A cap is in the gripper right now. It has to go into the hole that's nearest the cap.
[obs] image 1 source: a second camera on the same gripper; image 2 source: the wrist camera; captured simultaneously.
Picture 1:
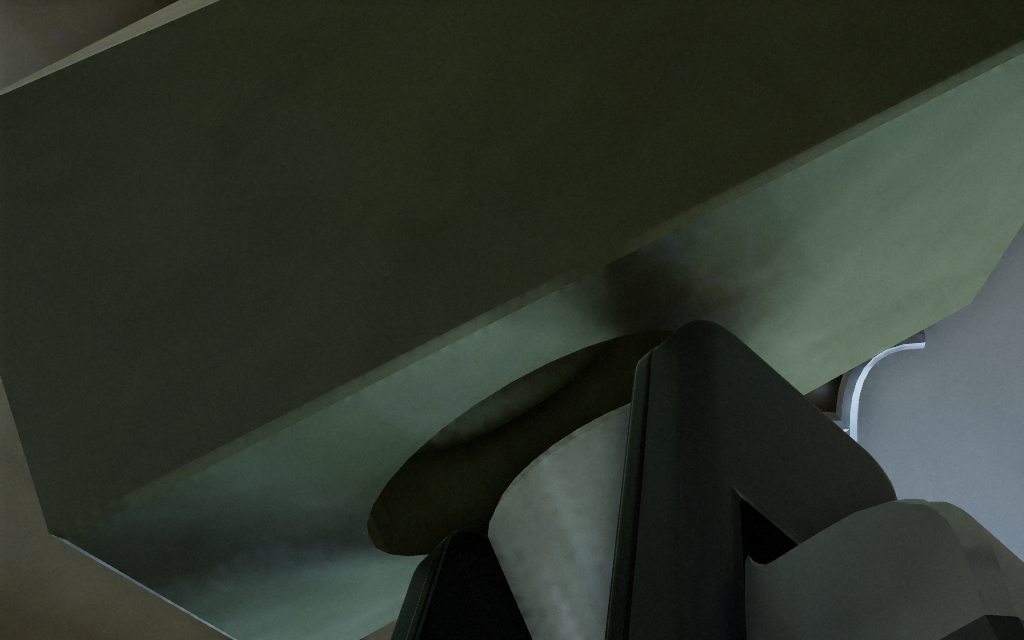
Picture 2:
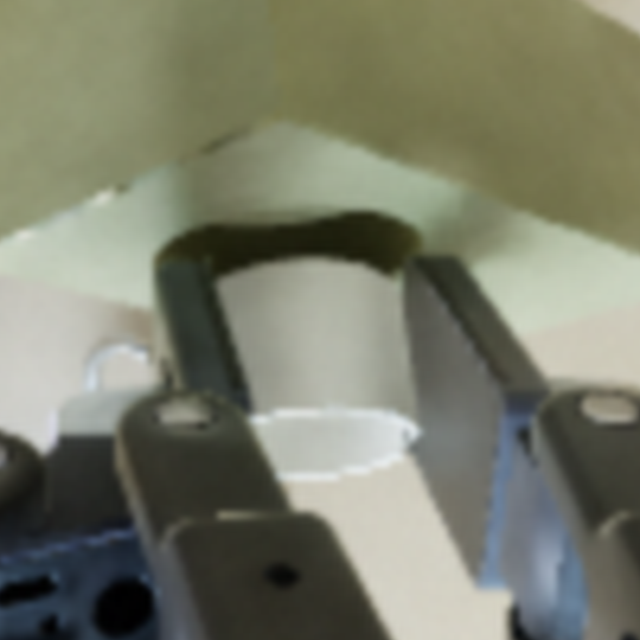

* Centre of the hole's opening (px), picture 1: (542, 451)
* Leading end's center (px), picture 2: (291, 301)
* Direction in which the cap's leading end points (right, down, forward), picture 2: [-0.02, -0.88, 0.48]
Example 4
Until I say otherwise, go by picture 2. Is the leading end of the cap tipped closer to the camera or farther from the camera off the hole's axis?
Farther
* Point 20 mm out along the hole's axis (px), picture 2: (303, 422)
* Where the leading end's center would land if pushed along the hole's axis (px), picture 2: (289, 276)
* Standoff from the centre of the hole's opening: 3.2 mm
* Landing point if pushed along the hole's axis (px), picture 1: (602, 438)
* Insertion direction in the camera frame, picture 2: [-0.03, -0.92, 0.38]
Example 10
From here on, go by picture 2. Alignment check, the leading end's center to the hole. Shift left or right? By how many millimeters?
Left, 0.1 mm
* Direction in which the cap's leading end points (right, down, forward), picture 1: [-0.39, -0.76, 0.52]
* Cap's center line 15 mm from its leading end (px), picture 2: (305, 417)
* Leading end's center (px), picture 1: (621, 469)
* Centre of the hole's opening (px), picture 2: (286, 257)
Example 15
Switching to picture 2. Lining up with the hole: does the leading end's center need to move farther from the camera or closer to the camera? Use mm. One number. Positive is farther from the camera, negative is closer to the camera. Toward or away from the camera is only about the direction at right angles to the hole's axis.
-7.3
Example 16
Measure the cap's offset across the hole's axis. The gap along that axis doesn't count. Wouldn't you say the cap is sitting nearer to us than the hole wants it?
No
